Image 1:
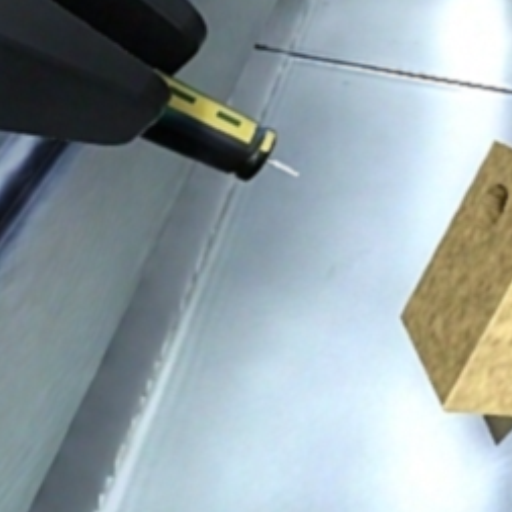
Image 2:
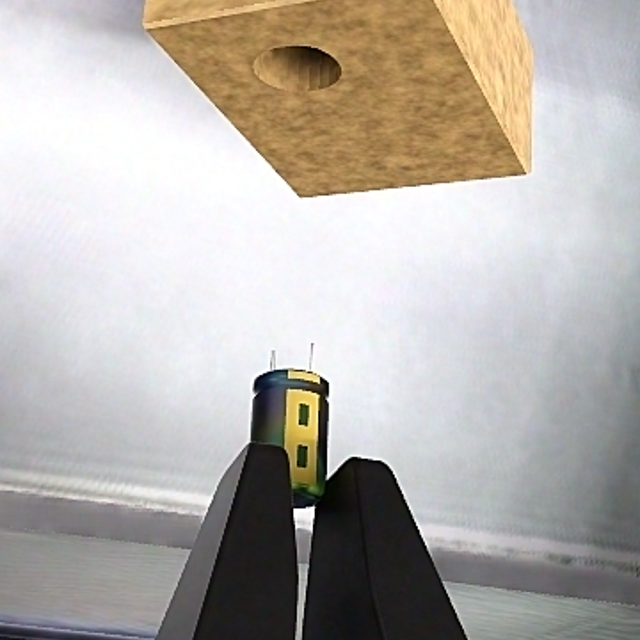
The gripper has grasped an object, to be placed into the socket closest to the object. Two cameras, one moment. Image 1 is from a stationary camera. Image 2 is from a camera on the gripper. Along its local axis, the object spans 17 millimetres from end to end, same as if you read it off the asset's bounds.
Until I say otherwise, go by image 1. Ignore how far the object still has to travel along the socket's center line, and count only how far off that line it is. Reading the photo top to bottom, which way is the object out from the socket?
Toward the bottom
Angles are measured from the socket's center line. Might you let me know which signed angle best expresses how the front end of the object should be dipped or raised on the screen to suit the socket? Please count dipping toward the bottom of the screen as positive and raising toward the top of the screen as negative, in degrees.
-4°
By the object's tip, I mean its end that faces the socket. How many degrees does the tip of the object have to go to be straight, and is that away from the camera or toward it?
5°, toward the camera
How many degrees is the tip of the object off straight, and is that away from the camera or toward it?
5°, away from the camera
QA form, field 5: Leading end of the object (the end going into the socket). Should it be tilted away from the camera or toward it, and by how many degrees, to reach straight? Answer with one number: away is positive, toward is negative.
-5°
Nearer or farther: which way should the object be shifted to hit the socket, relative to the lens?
Nearer
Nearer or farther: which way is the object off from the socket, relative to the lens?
Farther
